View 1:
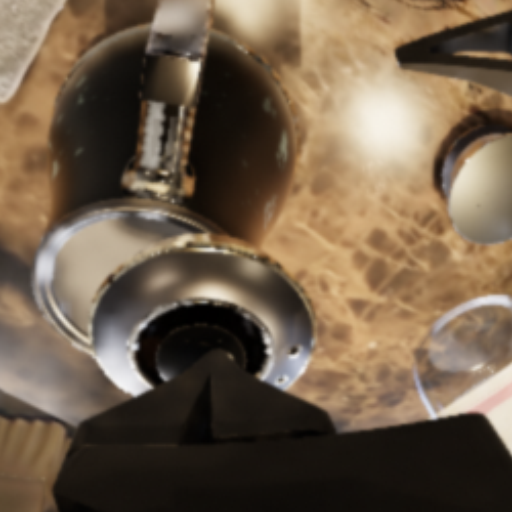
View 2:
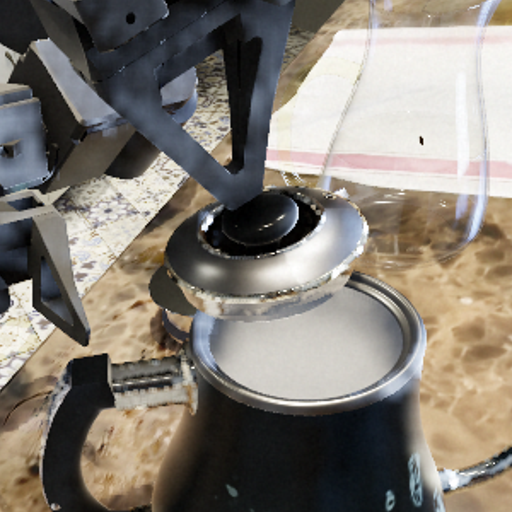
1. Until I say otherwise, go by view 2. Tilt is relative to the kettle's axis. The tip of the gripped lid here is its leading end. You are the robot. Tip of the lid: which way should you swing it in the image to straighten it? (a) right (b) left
b
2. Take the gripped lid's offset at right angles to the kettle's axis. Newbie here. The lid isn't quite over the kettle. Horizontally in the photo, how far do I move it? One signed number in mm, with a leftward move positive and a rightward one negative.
-16 mm
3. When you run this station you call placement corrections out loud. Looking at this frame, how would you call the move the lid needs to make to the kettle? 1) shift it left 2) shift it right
2
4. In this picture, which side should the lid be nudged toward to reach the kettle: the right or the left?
It should be nudged toward the right.
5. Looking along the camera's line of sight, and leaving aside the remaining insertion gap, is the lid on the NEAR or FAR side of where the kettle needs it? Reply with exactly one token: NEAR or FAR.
FAR
